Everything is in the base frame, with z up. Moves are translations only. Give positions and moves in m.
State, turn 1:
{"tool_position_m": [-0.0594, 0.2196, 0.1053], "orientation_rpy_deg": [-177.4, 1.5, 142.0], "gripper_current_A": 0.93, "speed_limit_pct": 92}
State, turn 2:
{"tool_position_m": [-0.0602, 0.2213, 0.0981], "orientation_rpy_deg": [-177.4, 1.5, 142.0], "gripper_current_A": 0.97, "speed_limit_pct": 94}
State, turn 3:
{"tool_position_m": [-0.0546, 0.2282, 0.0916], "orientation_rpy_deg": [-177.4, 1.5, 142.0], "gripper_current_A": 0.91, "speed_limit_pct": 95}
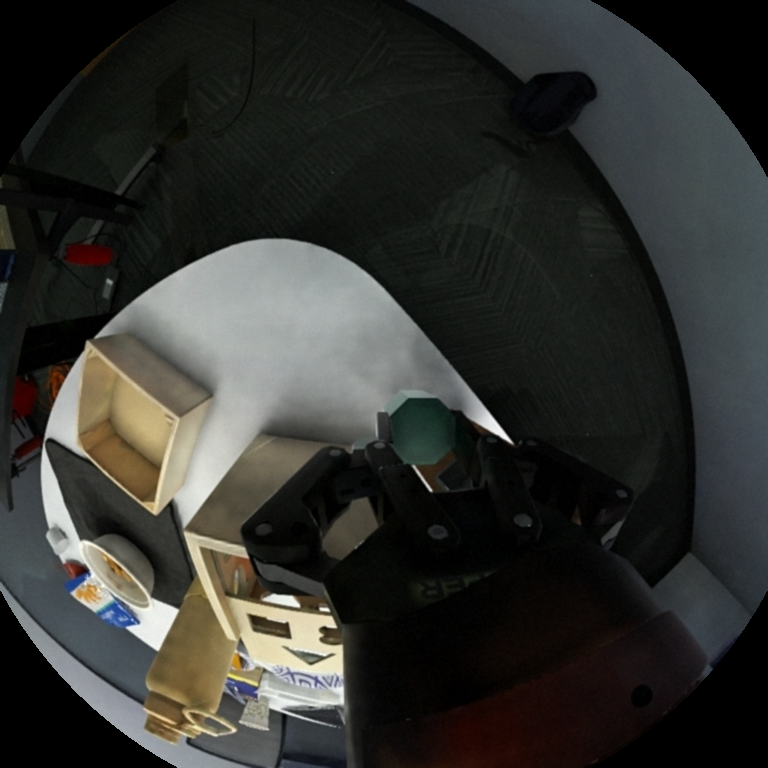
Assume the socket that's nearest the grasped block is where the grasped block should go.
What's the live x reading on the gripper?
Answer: -0.0546 m
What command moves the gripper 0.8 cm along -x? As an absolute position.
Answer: [-0.0626, 0.2282, 0.0916]
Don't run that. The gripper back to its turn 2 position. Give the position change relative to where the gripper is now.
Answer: [-0.0056, -0.0069, 0.0065]
